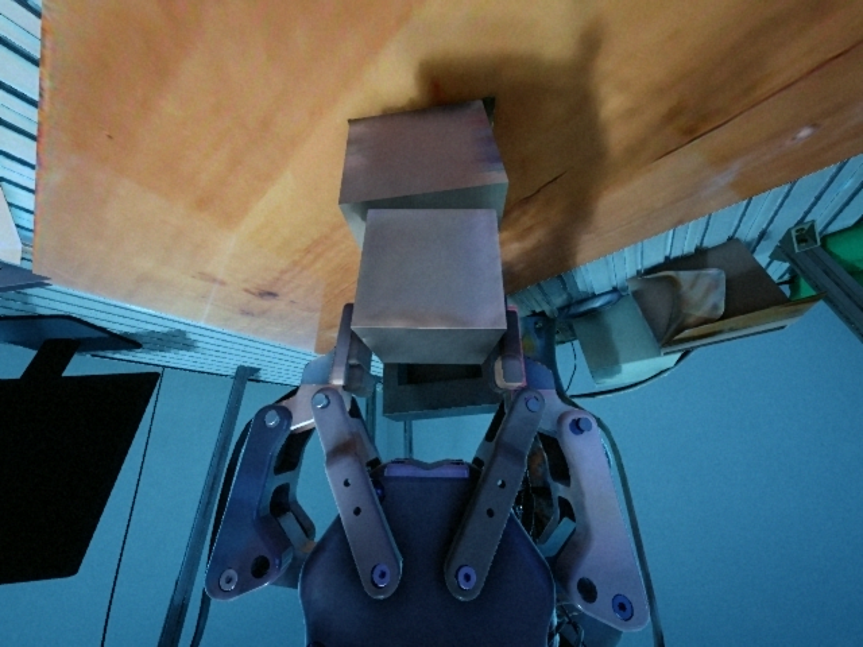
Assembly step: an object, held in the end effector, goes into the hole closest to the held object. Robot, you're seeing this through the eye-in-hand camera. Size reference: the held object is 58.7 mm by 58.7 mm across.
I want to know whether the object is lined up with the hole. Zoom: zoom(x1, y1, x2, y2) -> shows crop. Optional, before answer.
zoom(330, 250, 560, 480)
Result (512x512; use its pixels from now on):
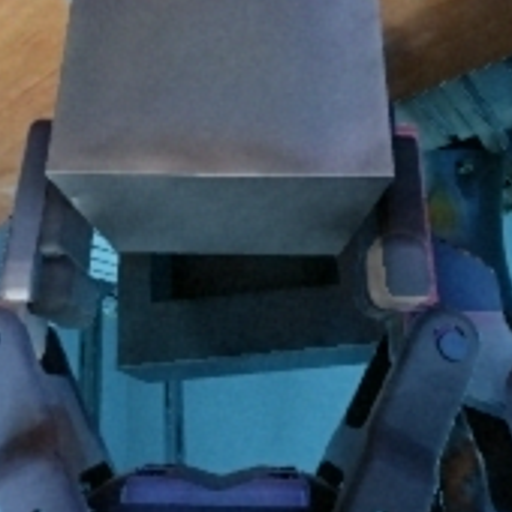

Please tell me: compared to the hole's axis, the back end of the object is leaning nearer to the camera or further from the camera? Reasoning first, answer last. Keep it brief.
If it were straight, the object would be seen about 29° from end-on
It's seen about 23° from end-on
Its back end leans 29 - 23 = 6° nearer to the camera, so its leading end points further from the camera
So: nearer

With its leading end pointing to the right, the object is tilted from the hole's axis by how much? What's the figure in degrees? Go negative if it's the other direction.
-4

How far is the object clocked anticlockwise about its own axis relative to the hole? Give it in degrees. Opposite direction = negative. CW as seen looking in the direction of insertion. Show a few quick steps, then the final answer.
Across its leading end, its midline runs from (124, 150) to (333, 152)
Matched to the hole, that would run from (124, 160) to (332, 143)
So it's rolled about 6° clockwise
So: -6
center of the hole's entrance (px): (236, 206)
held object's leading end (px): (228, 151)
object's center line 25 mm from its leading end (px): (226, 111)
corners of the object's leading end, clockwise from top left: (133, 61), (329, 62), (338, 256), (115, 252)
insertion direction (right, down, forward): [0.12, 0.45, 0.89]
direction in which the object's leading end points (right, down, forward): [0.02, 0.37, 0.93]

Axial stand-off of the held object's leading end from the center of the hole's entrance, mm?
Can't tell exactly from this far: about 23 to 43 mm. A closer look would help.
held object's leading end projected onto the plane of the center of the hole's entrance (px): (242, 205)
